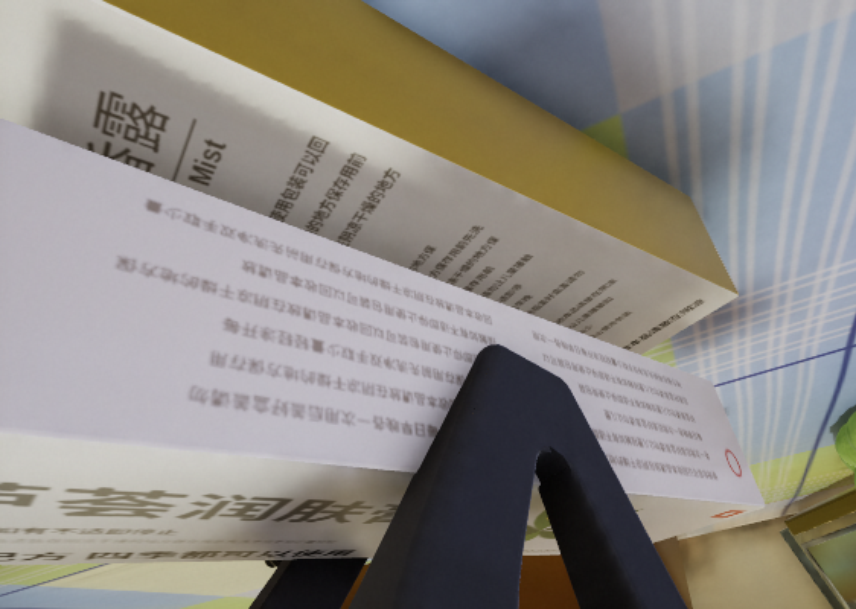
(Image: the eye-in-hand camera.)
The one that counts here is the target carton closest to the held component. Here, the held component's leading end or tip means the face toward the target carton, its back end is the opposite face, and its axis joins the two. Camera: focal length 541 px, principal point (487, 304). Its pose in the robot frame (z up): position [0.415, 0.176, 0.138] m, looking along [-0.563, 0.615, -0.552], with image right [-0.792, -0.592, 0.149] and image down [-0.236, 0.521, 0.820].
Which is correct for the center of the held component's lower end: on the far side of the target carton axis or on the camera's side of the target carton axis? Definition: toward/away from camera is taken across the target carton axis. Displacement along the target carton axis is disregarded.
Camera's side
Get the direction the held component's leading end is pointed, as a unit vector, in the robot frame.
[0.01, 0.01, -1.00]
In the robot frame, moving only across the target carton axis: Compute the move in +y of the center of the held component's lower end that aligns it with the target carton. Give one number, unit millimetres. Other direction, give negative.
5.1
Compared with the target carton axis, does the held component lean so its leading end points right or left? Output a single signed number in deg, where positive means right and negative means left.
-1
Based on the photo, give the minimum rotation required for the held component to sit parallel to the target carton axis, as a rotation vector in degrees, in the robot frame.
[-1, 0, 0]
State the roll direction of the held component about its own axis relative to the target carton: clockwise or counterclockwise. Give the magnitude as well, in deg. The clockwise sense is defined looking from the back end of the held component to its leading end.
4° clockwise
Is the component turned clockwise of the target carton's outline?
Yes.
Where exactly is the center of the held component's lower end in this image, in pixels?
(430, 357)
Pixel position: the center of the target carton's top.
(400, 288)
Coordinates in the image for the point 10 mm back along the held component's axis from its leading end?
(436, 413)
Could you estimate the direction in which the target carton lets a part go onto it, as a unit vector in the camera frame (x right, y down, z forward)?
[-0.15, -0.82, 0.55]
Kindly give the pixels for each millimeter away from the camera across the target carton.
3.2
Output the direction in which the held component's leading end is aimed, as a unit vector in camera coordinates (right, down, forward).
[-0.16, -0.82, 0.56]
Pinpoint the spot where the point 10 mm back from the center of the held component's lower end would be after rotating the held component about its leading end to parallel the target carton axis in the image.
(436, 413)
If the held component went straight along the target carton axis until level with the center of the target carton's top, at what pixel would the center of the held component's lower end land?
(421, 275)
